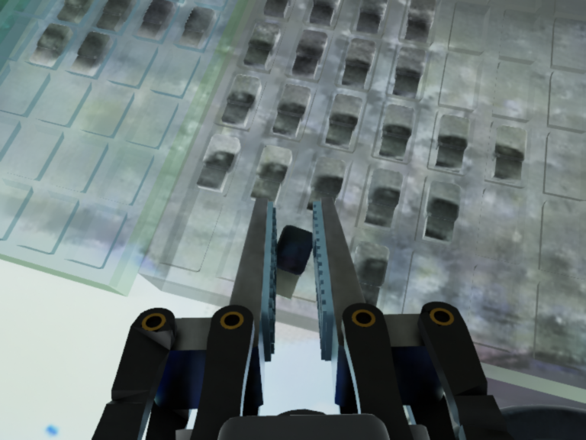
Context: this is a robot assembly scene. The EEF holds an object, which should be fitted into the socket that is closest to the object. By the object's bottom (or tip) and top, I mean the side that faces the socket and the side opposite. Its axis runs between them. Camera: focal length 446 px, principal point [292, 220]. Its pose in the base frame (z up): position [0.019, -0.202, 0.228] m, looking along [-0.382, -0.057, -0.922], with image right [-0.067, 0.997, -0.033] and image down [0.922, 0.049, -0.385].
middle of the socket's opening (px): [305, 260]
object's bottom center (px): [289, 263]
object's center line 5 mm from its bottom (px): [289, 261]
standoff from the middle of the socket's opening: 0.81 cm
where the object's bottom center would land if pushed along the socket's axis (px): [290, 268]
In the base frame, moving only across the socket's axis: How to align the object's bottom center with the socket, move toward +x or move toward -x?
-x
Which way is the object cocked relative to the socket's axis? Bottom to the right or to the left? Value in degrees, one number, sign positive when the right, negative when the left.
-1
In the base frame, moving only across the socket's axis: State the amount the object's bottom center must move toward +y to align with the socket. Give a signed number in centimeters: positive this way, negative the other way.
0.67
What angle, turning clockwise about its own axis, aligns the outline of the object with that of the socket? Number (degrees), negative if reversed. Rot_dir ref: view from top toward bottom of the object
-5
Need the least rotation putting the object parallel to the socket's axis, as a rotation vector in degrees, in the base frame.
[2, -6, 0]
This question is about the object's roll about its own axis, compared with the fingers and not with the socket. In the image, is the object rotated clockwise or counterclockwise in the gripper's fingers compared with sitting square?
clockwise
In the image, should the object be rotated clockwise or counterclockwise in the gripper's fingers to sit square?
counterclockwise
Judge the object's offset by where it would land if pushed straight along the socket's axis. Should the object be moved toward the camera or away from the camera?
away from the camera
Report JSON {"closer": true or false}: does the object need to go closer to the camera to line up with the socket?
{"closer": false}
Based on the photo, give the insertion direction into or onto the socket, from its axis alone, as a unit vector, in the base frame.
[0.00, 0.00, -1.00]
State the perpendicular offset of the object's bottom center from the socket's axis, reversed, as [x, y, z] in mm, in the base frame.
[-4.2, 6.7, 0.0]
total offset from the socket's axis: 0.79 cm
